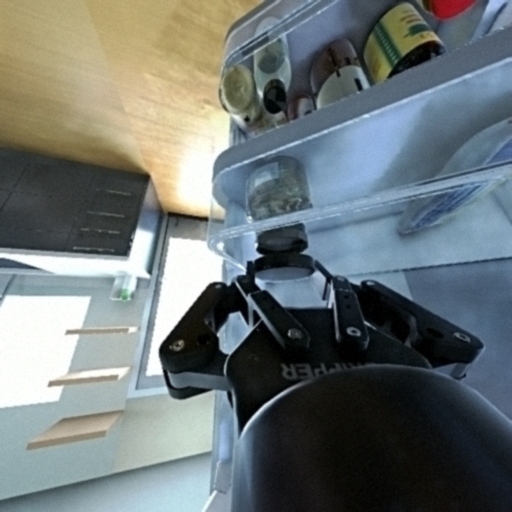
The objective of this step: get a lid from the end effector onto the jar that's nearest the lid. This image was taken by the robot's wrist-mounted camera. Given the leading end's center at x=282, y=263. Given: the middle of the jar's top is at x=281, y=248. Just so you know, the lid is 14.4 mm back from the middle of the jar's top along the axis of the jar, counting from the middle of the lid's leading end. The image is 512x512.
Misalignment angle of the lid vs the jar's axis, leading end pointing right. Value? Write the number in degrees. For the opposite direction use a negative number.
0
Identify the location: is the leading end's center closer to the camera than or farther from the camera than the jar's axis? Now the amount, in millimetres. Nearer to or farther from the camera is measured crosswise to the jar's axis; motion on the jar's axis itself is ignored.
Can't tell exactly from this view: probably between 3 mm closer and 9 mm farther. A closer look or another angle would help.
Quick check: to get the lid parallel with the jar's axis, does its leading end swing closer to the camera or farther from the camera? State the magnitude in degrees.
1° farther
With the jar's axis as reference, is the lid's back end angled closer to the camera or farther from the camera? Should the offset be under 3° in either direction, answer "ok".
ok
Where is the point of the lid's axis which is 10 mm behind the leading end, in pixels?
x=283, y=273
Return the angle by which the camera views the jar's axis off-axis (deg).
68
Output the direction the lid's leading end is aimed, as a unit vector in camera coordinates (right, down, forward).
[-0.02, -0.94, 0.34]
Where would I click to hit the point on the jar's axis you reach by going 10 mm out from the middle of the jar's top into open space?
x=282, y=258
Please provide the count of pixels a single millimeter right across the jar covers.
1.0
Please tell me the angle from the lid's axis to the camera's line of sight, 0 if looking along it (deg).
73
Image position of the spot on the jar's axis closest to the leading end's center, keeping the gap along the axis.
x=282, y=262
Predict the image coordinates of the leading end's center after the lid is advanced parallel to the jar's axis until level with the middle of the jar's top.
x=281, y=249
